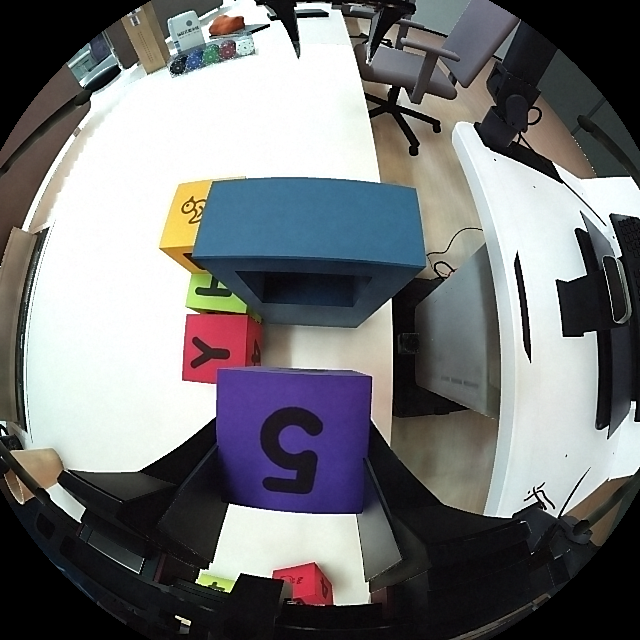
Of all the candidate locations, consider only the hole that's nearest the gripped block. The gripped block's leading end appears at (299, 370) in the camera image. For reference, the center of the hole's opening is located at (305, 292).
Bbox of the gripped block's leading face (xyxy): [216, 365, 372, 375]
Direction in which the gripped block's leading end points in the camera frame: [0.03, -0.99, 0.16]
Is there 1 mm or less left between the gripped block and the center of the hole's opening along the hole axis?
No
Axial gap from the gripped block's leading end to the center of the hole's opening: 34.9 mm
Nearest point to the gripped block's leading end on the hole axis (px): (300, 369)
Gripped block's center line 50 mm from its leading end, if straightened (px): (294, 482)
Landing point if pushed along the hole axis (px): (304, 287)
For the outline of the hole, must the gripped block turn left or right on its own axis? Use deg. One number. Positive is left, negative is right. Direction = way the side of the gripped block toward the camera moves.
-1
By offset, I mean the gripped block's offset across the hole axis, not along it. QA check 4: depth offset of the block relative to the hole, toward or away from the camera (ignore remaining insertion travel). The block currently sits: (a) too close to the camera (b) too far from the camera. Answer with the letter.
a
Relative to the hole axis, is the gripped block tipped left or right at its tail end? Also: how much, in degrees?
Right, 1°
